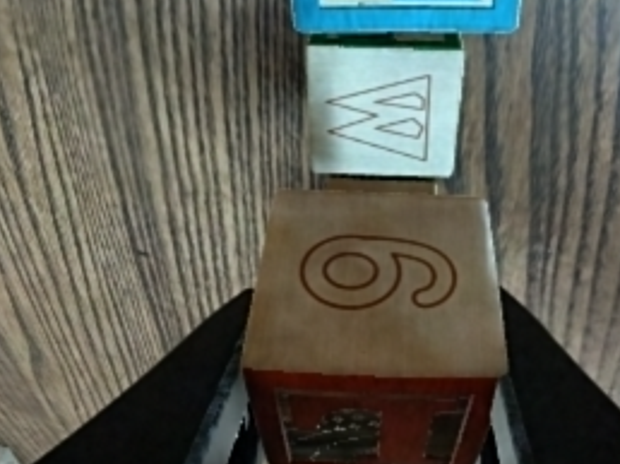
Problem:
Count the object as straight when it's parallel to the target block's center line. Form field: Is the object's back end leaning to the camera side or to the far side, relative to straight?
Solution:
The back end leans 4.9° to the far side.
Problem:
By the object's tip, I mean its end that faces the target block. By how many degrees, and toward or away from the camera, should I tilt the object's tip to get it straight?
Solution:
4.9 degrees, away from the camera.
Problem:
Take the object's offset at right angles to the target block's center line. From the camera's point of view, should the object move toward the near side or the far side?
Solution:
Toward the near side.
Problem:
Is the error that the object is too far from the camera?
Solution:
Yes
